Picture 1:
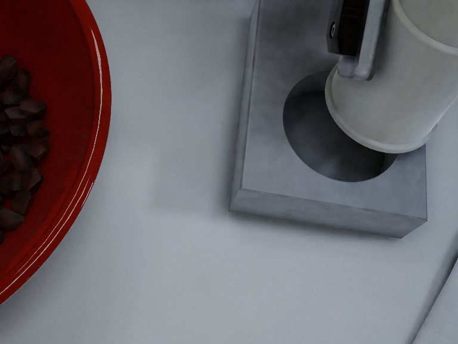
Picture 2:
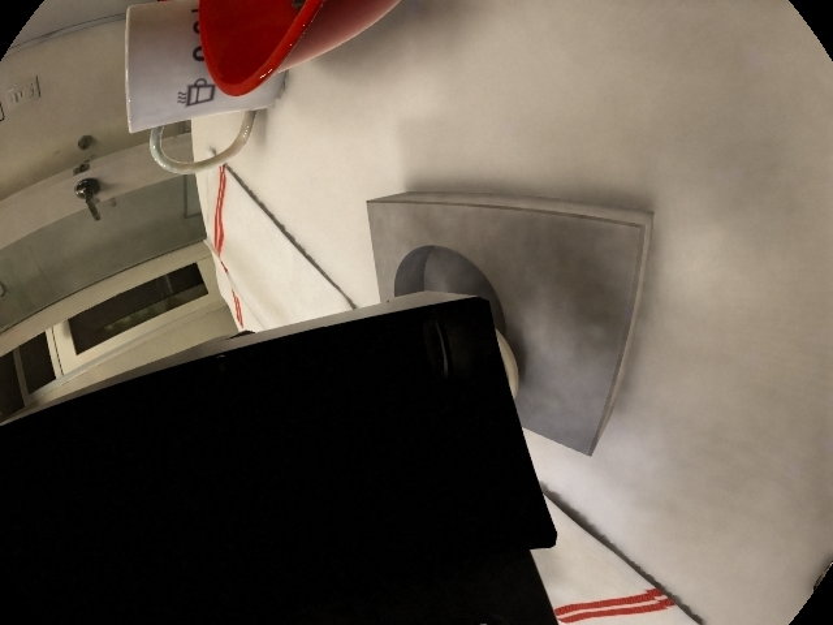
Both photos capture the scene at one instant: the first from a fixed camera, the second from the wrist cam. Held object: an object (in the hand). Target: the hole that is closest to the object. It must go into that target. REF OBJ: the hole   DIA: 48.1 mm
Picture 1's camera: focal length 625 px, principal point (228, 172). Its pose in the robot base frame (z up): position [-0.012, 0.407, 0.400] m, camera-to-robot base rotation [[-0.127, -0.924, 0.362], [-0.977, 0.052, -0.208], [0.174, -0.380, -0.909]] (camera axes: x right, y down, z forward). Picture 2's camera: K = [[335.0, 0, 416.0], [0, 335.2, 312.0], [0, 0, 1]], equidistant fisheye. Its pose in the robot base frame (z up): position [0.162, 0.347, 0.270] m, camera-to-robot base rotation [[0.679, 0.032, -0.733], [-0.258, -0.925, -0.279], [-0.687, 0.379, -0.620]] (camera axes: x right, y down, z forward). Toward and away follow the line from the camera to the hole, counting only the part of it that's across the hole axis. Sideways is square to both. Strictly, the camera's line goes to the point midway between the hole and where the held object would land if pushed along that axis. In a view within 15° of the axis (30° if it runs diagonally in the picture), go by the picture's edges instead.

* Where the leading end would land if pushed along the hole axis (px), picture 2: (465, 355)
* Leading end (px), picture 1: (380, 103)
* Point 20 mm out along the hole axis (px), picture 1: (362, 98)
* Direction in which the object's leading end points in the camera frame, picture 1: [-0.19, 0.49, 0.85]

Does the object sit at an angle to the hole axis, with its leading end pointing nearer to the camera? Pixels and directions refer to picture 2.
No

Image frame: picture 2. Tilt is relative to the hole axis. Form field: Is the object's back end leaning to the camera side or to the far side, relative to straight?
The back end leans 5° to the camera side.

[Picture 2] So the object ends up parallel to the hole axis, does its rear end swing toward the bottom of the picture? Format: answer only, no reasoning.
No

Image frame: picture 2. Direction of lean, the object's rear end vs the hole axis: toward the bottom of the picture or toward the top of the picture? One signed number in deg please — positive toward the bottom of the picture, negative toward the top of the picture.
5
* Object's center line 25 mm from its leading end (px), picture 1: (408, 61)
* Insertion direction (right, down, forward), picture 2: [0.69, -0.38, 0.62]
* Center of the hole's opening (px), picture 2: (443, 315)
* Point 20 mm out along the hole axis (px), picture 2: (400, 341)
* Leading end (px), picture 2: (454, 363)
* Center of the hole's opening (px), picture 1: (343, 124)
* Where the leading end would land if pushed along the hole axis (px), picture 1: (375, 110)

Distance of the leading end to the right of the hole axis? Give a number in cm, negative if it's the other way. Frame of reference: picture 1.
0.64

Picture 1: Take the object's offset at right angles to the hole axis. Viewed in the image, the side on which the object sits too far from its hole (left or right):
Right

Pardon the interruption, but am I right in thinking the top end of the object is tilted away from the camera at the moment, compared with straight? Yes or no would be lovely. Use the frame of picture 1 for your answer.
Yes

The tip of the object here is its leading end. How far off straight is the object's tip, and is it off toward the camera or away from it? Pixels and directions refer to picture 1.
6°, toward the camera
